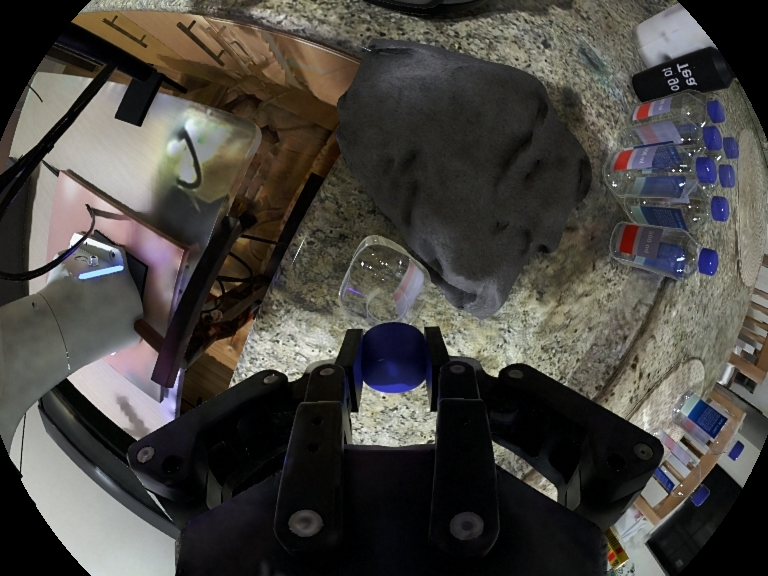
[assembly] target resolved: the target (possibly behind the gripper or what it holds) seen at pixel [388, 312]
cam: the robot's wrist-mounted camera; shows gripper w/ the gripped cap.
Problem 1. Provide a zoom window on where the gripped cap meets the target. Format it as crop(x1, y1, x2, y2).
crop(330, 270, 470, 410)
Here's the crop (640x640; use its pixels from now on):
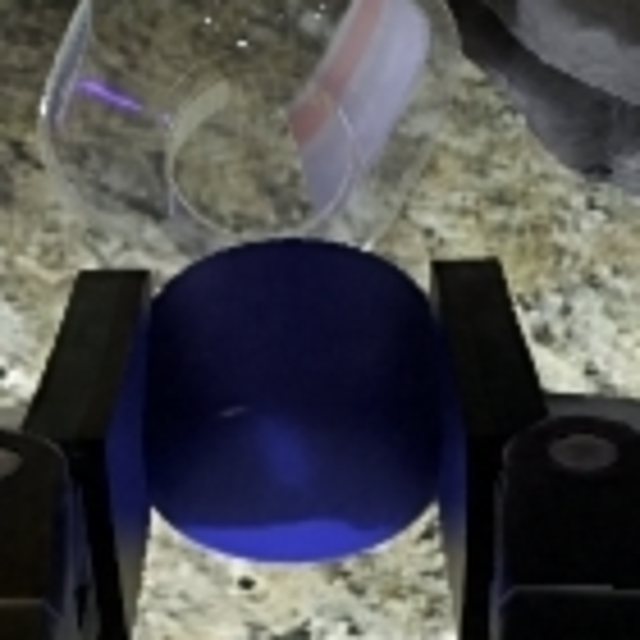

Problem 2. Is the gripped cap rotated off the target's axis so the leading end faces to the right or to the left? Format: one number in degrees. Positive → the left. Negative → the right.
-6

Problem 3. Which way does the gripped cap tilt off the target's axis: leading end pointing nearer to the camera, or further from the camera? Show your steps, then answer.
If it were straight, the gripped cap would be seen about 26° from end-on
It's seen about 48° from end-on
Its rear end leans 48 - 26 = 22° further from the camera, so its leading end points nearer to the camera
So: Nearer

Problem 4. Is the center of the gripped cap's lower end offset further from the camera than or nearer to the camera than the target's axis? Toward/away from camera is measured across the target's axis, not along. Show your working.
Leading end at (289,342), target at (268,194)
Gap along the axis ≈ 29.9 mm
Pushed straight on, it lands at (272,240)
Its miss has a component of 46.3 px further from the camera
Scale that way ≈ 7.42 px/mm
Offset = 46.3 / 7.42 = 6.2 mm
So: Further
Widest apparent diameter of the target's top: 202 px
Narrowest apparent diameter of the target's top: 189 px
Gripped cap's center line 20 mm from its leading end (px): (293,497)
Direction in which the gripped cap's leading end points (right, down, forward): [0.00, -0.60, 0.80]
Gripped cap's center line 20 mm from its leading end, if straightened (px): (305,435)
